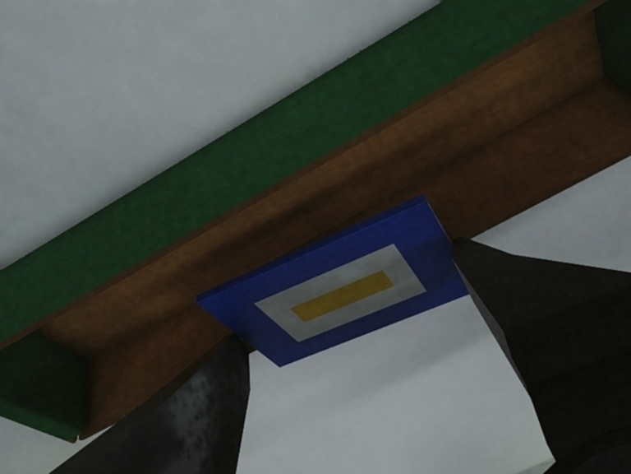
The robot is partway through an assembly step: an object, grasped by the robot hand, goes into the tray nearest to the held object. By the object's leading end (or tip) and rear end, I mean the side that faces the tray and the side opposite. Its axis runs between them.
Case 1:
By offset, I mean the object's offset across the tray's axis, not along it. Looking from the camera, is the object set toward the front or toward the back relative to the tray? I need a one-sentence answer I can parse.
It is set toward the back.

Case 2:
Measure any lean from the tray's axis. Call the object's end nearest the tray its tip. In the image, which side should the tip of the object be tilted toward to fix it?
Left

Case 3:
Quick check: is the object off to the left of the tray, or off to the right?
It's off to the right.
